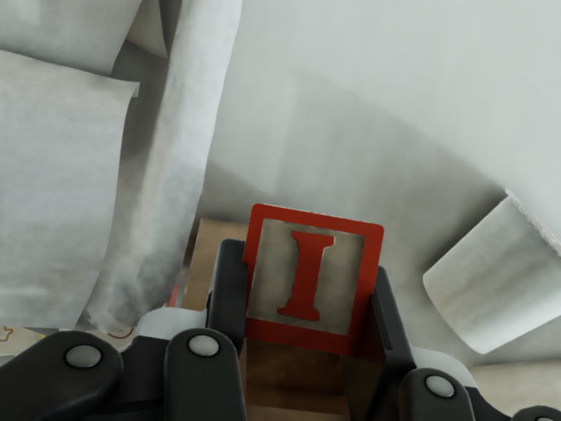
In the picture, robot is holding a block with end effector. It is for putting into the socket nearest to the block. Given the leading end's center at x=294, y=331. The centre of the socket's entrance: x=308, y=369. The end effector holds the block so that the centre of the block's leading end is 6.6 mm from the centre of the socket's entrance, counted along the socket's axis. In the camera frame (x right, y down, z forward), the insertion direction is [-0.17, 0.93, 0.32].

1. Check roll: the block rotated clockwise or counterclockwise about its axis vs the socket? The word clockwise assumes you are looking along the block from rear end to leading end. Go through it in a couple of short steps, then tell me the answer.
Across its leading end, its midline runs from x=235, y=321 to x=353, y=342
Matched to the socket, that would run from x=234, y=322 to x=352, y=340
So it's rolled about 6° clockwise
=> clockwise

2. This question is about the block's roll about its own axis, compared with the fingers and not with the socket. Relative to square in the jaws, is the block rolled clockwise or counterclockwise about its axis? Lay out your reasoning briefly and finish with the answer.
Across its leading end, its midline runs from x=235, y=321 to x=353, y=342
Square in the fingers, that would run from x=234, y=322 to x=352, y=340
So it's rolled about 7° clockwise
=> clockwise

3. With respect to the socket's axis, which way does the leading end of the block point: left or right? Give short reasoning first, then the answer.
Leading end at x=294, y=331
20 mm back along its center line: x=308, y=251
If it were straight, that would be at x=309, y=257
The difference has a component of 2.8 px left
At about 4.2 px/mm, that's 2.8 / 4.2 = 0.7 mm
Its rear end leans asin(0.7 / 20) = 2° that way, so its leading end points right
=> right

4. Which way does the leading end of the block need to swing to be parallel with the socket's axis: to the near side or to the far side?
far side

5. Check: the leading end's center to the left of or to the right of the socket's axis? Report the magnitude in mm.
5.2 mm left

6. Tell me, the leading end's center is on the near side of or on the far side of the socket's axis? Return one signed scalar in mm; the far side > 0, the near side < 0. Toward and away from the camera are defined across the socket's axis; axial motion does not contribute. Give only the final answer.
+4.4
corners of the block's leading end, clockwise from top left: x=239, y=310, x=346, y=329, x=361, y=358, x=229, y=335
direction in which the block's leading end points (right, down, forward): [-0.17, 0.98, 0.01]
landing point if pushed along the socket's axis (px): x=289, y=354
